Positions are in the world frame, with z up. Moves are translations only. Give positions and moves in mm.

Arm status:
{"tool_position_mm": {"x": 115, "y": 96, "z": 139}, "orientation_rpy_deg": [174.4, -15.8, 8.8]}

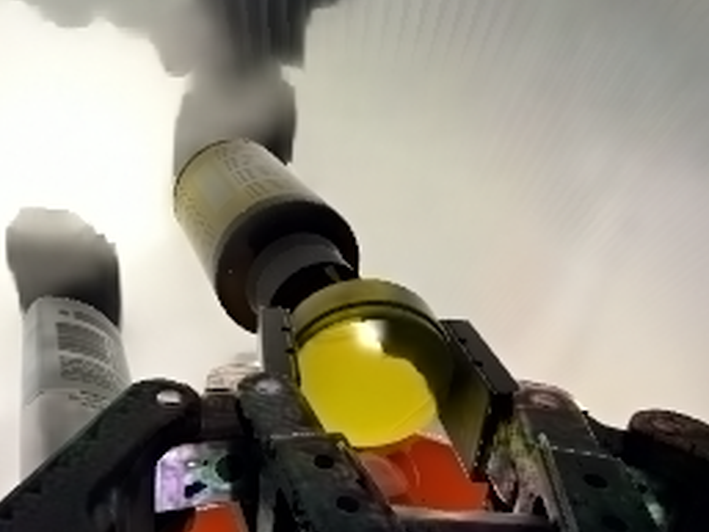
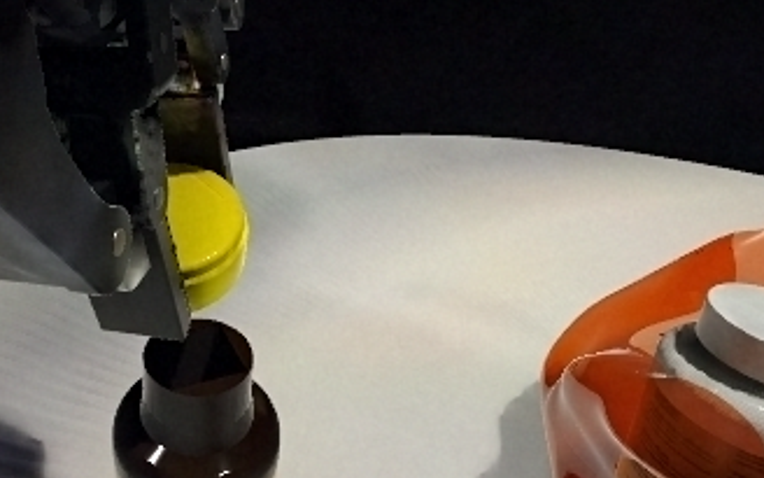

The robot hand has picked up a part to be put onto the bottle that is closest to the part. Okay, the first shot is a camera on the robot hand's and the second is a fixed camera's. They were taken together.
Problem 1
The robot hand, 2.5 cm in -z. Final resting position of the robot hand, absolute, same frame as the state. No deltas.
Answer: {"x": 115, "y": 96, "z": 114}
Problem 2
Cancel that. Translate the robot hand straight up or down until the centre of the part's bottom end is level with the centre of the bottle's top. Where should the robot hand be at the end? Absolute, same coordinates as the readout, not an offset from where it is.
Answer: {"x": 115, "y": 96, "z": 105}
